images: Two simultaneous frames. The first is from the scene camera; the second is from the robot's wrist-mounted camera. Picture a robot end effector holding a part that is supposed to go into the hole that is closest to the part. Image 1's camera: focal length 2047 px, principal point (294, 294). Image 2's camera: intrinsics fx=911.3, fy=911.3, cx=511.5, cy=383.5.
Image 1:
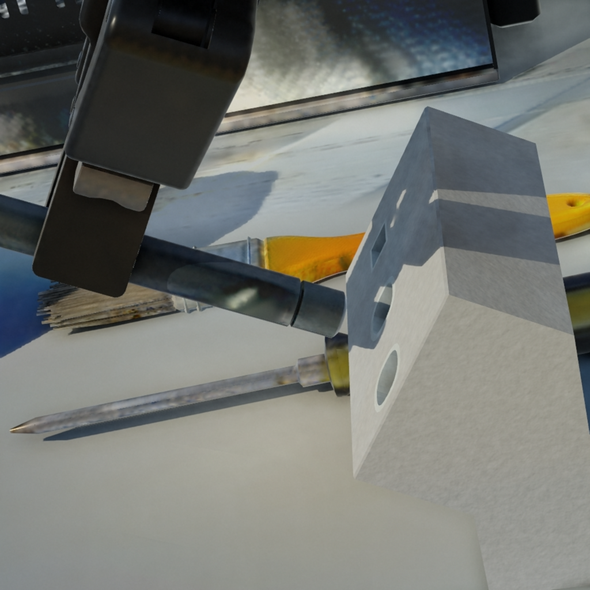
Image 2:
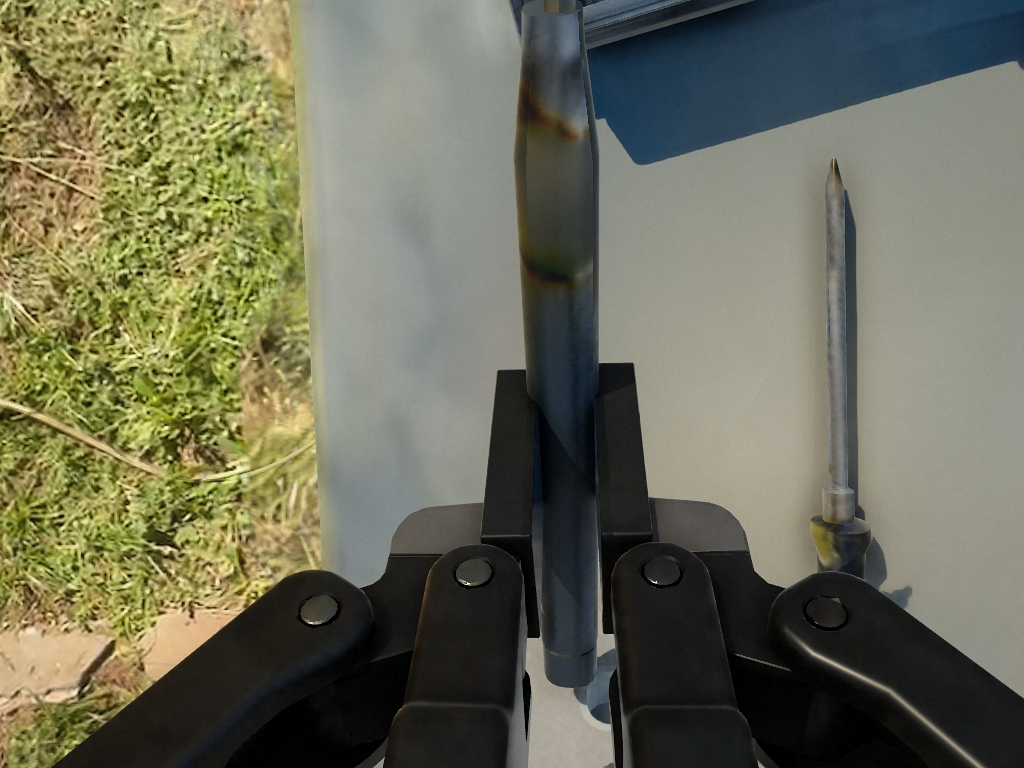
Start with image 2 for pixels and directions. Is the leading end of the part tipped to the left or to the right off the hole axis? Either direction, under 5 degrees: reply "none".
none

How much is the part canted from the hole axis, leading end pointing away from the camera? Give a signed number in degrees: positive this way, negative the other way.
-3

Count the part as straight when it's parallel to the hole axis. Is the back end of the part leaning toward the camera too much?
No
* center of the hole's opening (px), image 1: (382, 308)
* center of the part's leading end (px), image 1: (341, 315)
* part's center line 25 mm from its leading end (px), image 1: (241, 288)
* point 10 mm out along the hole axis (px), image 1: (344, 296)
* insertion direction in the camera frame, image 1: [0.93, 0.30, 0.20]
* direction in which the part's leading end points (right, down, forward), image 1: [0.95, 0.26, 0.17]
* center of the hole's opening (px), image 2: (616, 697)
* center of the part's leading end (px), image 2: (570, 668)
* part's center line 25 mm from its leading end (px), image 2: (568, 588)
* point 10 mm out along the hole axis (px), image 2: (617, 671)
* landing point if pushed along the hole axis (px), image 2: (571, 697)
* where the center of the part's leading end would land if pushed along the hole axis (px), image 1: (384, 329)
